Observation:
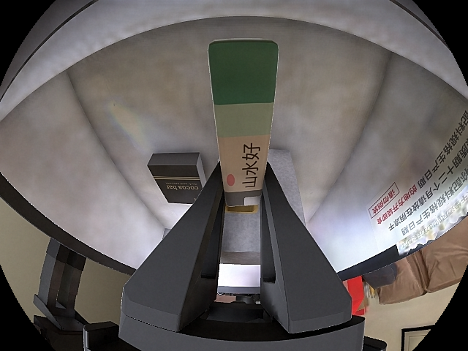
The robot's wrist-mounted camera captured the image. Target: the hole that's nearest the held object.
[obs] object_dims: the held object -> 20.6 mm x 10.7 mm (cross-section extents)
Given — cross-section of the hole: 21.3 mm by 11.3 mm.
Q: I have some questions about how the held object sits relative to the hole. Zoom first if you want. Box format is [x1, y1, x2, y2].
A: [170, 100, 350, 280]
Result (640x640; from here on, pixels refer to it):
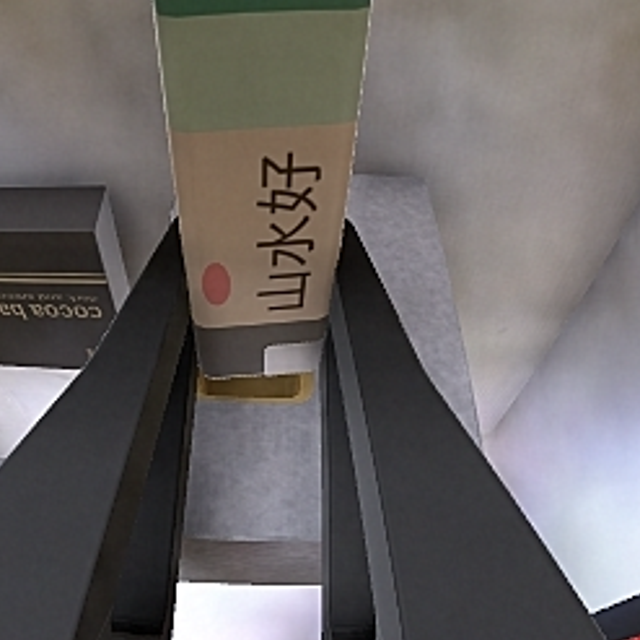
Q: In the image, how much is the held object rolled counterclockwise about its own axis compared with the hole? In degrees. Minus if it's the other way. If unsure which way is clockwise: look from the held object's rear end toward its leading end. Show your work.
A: Across its leading end, its midline runs from (201, 360) to (316, 350)
Matched to the hole, that would run from (201, 354) to (317, 356)
So it's rolled about 7° counterclockwise
=> 7
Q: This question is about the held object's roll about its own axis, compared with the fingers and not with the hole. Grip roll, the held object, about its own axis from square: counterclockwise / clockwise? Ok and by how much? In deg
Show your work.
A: Across its leading end, its midline runs from (201, 360) to (316, 350)
Square in the fingers, that would run from (202, 353) to (317, 357)
So it's rolled about 8° counterclockwise
=> Counterclockwise, 8°
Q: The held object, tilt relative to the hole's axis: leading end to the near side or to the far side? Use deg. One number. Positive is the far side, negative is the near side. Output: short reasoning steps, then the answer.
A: Leading end at (259, 355)
50 mm back along its center line: (262, 102)
If it were straight, that would be at (264, 104)
The difference has a component of 1.7 px to the far side
At about 5.24 px/mm, that's 1.7 / 5.24 = 0.3 mm
Its rear end leans asin(0.3 / 50) = 0° that way
=> 0
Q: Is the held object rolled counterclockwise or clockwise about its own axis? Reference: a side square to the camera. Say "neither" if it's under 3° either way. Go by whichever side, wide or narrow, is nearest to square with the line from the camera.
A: Counterclockwise
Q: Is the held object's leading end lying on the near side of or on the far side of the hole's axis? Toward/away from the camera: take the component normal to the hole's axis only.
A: Near side
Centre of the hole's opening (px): (249, 372)
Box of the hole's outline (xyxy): [195, 348, 303, 398]
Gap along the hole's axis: 17.0 mm
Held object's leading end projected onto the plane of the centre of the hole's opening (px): (258, 402)
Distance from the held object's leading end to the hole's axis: 7.0 mm
